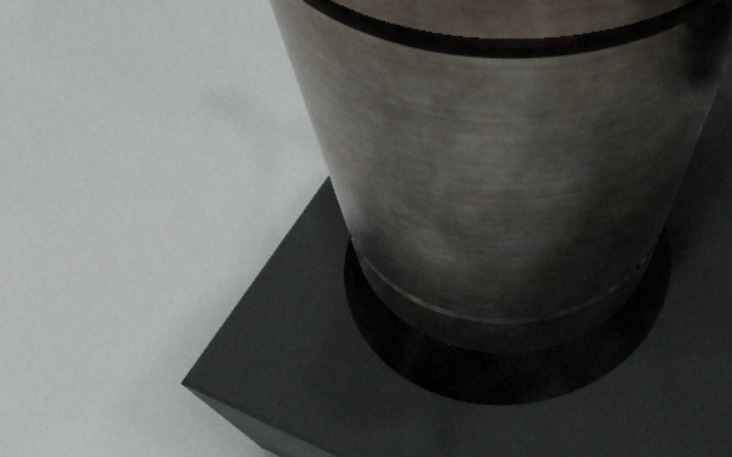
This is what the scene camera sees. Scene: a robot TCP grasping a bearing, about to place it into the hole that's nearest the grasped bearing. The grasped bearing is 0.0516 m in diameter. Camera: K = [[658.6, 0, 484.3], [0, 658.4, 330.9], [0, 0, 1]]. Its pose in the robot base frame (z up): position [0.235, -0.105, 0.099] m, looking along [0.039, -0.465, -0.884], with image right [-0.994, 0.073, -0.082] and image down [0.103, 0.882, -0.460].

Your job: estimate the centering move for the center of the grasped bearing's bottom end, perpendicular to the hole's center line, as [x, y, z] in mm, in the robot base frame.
[0.4, 4.8, 0.0]

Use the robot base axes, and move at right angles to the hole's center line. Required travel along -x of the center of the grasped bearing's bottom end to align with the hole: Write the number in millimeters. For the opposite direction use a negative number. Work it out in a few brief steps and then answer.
Move right ≈ -0.4 mm, along [-1.00, 0.01, 0.00]
Move farther from the camera ≈ -4.8 mm, along [-0.01, -1.00, 0.00]
x: -0.4 × -1.0 + -4.8 × -0.01 = 0.4 mm
So: -0.4

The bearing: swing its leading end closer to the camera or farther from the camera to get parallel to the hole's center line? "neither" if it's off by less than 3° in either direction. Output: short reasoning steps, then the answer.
If it were straight, the bearing would be seen about 37° from end-on
It's seen about 36° from end-on
Its back end leans 37 - 36 = 1° closer to the camera, so its leading end points farther from the camera
So: neither

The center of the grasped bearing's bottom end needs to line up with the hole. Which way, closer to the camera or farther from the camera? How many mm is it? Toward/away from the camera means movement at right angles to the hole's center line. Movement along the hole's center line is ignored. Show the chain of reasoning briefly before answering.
Leading end at [503, 219], hole at [504, 252]
Gap along the axis ≈ 3.2 mm
Pushed straight in, it lands at [504, 230]
Its miss has a component of 22.3 px farther from the camera
Scale that way ≈ 4.67 px/mm
Offset = 22.3 / 4.67 = 4.8 mm
So: closer, 4.8 mm

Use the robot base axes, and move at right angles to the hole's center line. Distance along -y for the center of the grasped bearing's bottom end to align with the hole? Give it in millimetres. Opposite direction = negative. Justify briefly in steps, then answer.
Move right ≈ -0.4 mm, along [-1.00, 0.01, 0.00]
Move farther from the camera ≈ -4.8 mm, along [-0.01, -1.00, 0.00]
y: -0.4 × 0.01 + -4.8 × -1.0 = 4.8 mm
So: -4.8

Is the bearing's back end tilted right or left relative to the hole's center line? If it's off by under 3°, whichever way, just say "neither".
right

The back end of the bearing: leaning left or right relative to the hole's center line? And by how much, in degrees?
right, 4°

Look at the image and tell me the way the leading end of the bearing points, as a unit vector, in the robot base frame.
[0.07, -0.03, -1.00]

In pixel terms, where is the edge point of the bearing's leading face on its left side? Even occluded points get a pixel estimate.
[354, 228]

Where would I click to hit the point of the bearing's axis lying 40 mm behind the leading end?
[507, 20]

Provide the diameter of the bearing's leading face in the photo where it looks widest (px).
299 px

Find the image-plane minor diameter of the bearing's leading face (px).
245 px

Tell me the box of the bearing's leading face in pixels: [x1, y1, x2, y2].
[355, 108, 653, 354]

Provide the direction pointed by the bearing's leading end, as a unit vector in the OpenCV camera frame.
[0.01, 0.44, 0.90]
